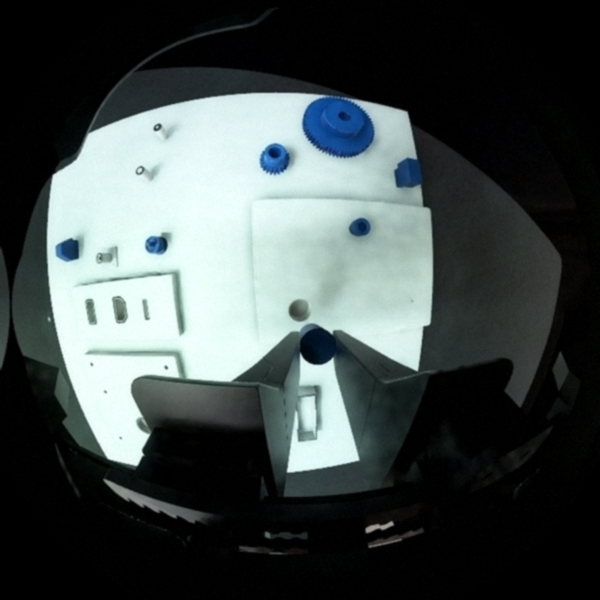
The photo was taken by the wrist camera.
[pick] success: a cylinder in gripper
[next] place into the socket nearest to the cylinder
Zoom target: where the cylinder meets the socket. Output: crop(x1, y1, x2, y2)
crop(260, 270, 400, 410)
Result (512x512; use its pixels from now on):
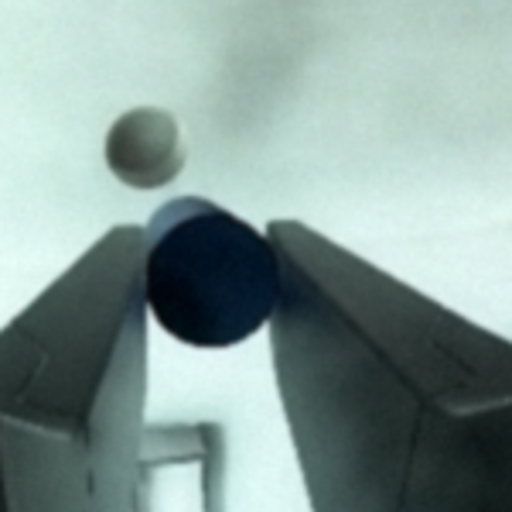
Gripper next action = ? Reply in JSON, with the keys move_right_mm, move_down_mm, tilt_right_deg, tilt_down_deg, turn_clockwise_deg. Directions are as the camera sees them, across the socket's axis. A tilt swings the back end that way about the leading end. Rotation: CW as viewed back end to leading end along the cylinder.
{"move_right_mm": -3.6, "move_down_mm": -11.5, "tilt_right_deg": 7, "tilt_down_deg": 13, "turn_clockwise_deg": 0}
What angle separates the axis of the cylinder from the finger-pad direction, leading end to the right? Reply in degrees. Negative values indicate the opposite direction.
0
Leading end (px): (188, 241)
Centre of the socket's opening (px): (147, 147)
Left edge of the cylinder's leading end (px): (142, 243)
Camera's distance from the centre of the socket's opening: 17.0 cm
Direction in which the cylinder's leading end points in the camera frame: [-0.01, 0.06, 1.00]
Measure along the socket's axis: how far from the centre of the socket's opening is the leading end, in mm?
Unclear when looking along the axis: about 13 to 31 mm. A side view would help.
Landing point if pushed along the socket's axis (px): (165, 203)
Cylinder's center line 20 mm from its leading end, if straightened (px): (212, 282)
